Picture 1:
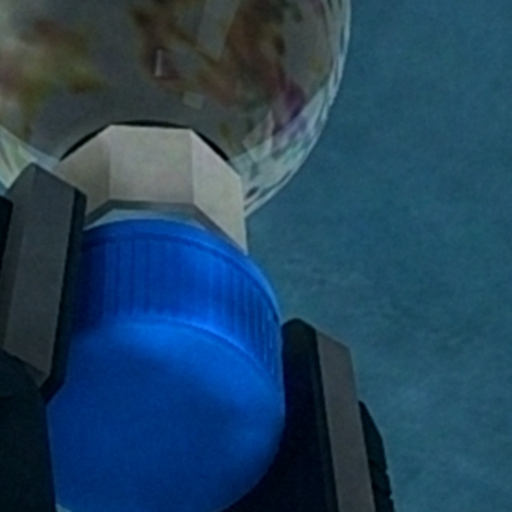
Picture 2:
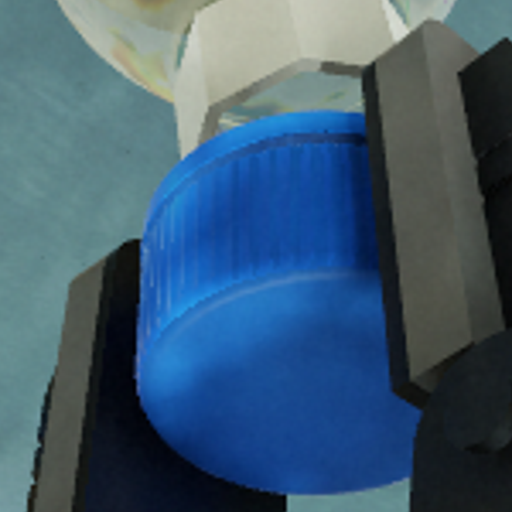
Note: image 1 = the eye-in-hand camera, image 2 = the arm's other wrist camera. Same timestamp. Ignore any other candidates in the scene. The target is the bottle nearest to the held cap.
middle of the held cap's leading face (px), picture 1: (145, 330)
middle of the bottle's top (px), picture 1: (144, 278)
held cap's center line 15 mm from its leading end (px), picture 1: (144, 414)
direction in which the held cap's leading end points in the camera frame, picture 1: [-0.01, -0.58, 0.82]
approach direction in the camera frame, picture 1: [-0.02, -0.67, 0.75]
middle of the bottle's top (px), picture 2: (316, 161)
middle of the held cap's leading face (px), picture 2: (317, 241)
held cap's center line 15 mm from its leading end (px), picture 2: (323, 369)
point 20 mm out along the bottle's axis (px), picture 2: (351, 316)
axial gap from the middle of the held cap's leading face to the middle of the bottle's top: 11.0 mm
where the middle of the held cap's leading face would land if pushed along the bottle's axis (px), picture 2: (300, 160)
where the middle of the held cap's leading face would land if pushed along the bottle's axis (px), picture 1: (145, 268)
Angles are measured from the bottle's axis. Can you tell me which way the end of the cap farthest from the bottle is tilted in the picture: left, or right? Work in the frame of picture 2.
Left
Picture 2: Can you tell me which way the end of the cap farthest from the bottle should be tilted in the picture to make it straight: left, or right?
Right
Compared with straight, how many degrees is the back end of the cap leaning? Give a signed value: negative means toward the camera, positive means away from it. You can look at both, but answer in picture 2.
-2°
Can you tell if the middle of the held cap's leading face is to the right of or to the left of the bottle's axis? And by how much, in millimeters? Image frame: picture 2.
left, 1.5 mm
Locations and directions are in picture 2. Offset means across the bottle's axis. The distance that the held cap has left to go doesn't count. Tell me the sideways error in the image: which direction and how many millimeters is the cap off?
Left, 1.5 mm
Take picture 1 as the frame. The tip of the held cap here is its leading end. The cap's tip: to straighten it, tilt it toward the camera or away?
Toward, by 6°.
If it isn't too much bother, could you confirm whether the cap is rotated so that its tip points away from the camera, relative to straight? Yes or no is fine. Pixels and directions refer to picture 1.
Yes
